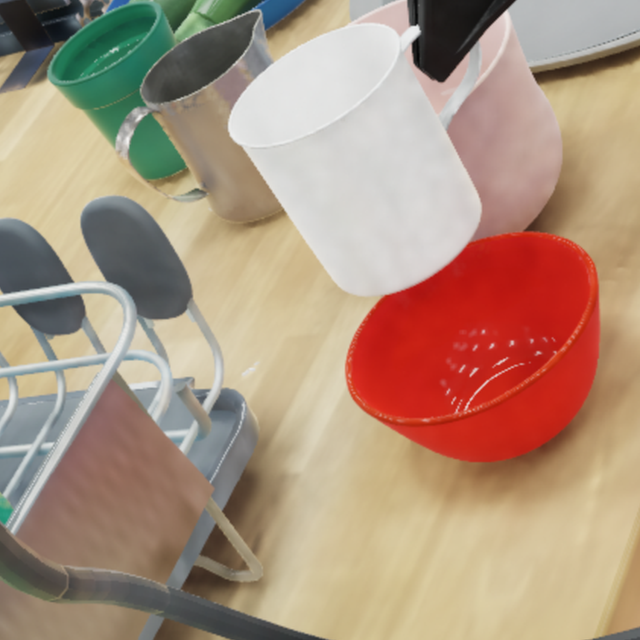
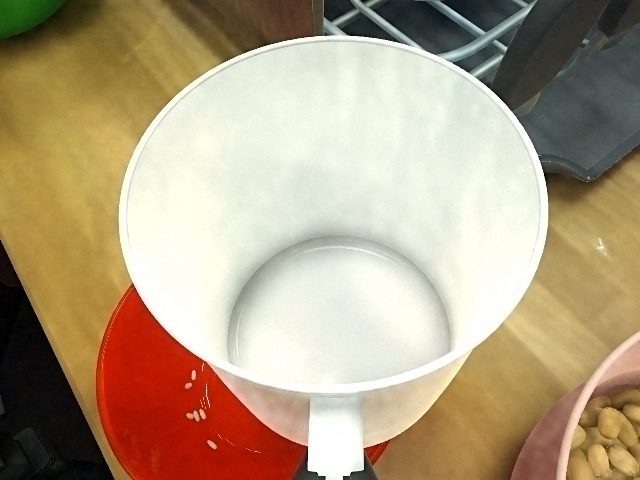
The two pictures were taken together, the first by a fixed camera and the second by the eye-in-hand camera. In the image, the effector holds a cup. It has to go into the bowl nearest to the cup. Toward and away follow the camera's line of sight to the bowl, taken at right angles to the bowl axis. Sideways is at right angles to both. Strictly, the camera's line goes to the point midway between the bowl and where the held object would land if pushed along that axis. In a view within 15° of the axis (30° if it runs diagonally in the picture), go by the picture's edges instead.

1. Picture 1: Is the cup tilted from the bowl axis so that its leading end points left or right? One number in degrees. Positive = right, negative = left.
0.5
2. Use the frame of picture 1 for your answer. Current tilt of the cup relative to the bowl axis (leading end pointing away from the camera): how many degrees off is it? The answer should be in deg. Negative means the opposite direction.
-0.9
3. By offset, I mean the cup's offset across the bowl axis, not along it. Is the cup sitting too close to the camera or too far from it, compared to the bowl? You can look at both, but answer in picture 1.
Too far
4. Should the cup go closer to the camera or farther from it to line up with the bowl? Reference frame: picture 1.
Closer
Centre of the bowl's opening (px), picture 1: (469, 323)
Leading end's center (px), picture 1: (409, 243)
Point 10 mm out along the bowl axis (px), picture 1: (459, 305)
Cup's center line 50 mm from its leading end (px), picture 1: (350, 146)
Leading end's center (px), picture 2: (338, 334)
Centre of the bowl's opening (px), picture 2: (252, 353)
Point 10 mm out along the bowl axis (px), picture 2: (247, 344)
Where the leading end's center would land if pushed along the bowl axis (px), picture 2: (340, 360)
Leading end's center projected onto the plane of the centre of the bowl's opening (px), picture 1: (438, 292)
